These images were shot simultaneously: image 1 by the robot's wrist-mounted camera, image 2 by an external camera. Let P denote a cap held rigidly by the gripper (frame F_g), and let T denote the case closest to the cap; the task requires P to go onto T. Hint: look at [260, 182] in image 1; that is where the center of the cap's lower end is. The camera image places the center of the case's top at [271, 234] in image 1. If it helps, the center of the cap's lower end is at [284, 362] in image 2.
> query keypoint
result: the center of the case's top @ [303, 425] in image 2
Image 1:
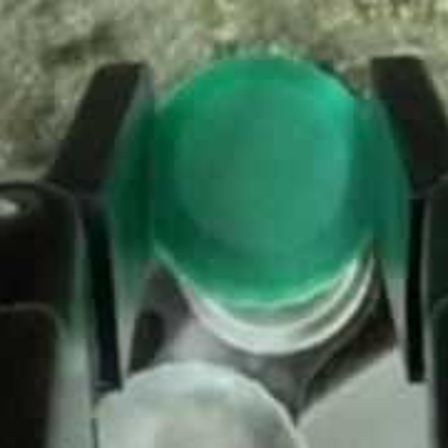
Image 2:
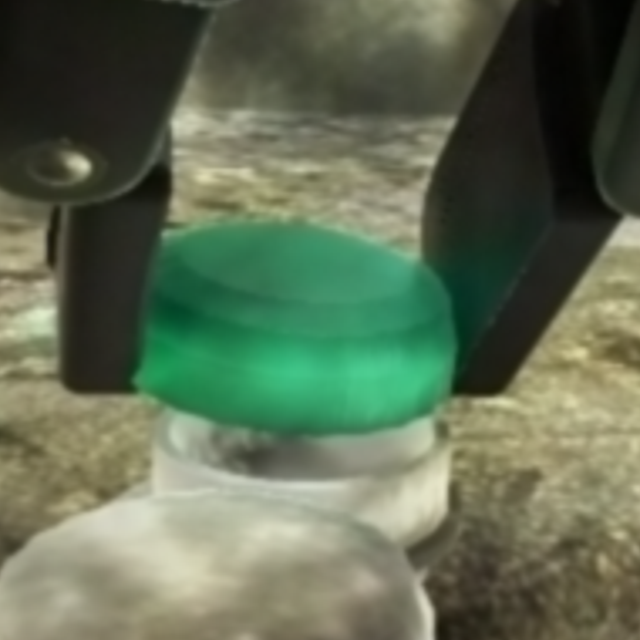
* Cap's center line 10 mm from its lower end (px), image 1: [260, 161]
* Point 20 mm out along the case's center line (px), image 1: [257, 185]
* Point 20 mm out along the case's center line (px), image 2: [306, 212]
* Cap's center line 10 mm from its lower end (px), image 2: [297, 262]
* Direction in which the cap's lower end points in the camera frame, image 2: [-0.15, 0.93, 0.34]
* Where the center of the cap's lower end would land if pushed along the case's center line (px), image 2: [284, 403]
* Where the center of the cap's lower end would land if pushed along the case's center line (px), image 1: [262, 192]
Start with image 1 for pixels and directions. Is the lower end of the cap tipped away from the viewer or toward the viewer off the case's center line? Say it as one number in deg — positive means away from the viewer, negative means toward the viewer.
+5
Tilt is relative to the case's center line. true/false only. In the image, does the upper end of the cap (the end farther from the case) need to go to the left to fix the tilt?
true
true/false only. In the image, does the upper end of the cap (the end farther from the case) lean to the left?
false
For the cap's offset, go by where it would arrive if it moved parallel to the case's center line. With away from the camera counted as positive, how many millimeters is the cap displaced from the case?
5.8 mm
